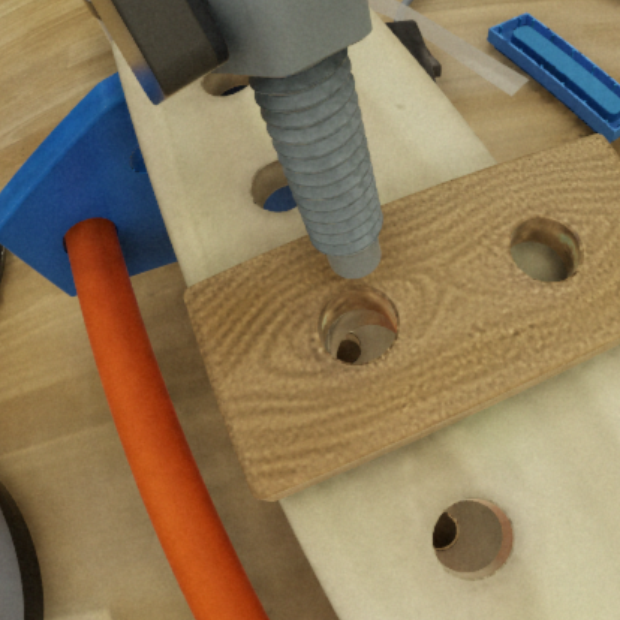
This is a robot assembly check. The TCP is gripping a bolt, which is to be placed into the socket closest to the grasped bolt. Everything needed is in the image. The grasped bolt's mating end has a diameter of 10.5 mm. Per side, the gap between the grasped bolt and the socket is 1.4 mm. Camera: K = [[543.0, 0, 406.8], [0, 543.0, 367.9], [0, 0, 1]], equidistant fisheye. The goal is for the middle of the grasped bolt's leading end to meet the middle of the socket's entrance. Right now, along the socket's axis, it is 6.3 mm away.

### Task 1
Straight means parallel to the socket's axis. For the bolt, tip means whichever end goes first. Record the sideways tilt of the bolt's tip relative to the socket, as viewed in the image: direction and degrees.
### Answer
Right, 4°
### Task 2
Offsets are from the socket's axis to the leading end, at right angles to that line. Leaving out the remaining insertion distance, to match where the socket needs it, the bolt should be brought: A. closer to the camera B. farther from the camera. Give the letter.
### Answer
A
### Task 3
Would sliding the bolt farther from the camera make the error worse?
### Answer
Yes
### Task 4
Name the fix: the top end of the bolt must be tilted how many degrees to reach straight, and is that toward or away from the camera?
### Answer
9 degrees toward the camera
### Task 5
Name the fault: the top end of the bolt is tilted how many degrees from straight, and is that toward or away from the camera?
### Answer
9 degrees away from the camera
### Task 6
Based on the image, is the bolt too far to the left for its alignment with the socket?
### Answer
No
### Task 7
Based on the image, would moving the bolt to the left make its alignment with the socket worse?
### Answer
No
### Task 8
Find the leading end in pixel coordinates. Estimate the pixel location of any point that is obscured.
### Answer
[355, 258]
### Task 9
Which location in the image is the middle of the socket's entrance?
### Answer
[356, 324]
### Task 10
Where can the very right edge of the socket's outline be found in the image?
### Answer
[396, 315]
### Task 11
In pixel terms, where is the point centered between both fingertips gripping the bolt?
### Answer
[278, 29]
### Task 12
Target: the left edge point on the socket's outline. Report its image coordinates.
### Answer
[317, 332]
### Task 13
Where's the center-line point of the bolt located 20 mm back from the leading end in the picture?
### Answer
[329, 172]
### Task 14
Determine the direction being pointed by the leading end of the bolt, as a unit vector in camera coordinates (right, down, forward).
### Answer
[0.09, 0.40, 0.91]
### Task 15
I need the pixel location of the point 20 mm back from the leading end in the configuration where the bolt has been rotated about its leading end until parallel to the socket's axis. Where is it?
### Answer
[343, 188]
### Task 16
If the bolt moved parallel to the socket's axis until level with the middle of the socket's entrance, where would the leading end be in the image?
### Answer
[358, 275]
